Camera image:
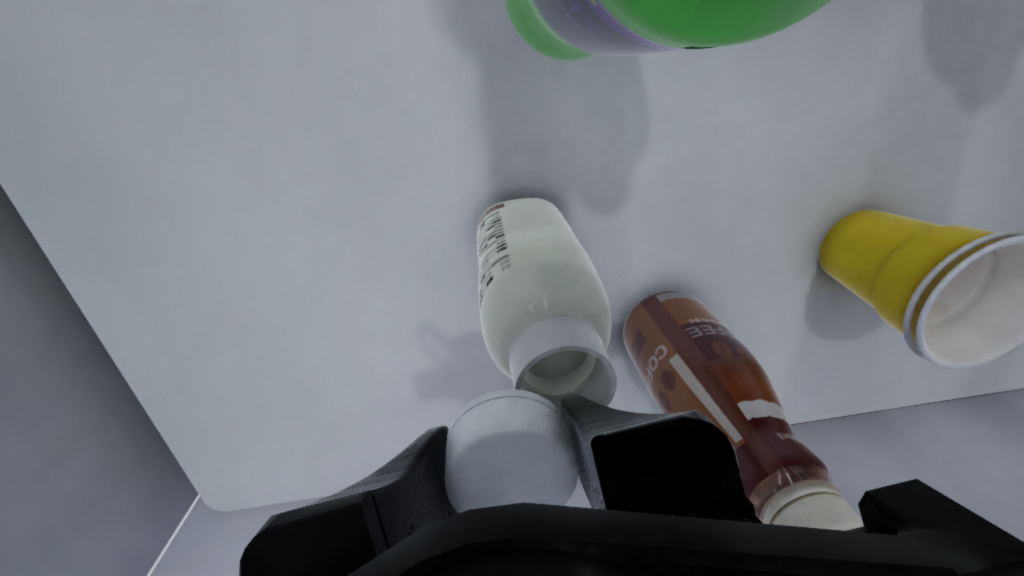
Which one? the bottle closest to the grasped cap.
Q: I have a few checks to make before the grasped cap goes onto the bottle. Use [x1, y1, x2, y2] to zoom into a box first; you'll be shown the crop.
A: [330, 160, 730, 560]
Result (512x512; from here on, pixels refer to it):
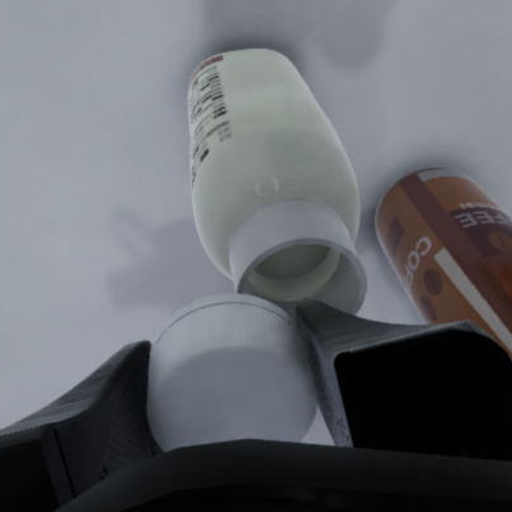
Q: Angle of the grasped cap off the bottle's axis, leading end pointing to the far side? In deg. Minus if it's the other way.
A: +6
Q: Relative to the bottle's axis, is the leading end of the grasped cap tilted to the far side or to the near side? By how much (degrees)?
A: 6° to the far side
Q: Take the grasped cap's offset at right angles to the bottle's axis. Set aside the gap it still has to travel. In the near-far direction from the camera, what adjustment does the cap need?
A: Move it nearer the camera.
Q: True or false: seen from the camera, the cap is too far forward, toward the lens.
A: False
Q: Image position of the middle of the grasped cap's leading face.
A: (228, 360)
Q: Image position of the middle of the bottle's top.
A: (302, 293)
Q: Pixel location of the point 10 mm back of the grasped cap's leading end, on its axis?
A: (230, 389)
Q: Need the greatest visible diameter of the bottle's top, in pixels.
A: 133
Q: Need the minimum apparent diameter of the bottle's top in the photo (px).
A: 103
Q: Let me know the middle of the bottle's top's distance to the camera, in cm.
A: 14.8 cm
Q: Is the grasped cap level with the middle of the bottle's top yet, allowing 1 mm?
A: no
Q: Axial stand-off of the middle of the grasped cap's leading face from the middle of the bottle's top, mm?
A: 7.0 mm
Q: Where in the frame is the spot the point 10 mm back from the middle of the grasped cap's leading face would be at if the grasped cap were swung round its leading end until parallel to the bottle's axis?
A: (231, 392)
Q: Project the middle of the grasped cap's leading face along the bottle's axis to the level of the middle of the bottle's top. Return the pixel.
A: (226, 340)
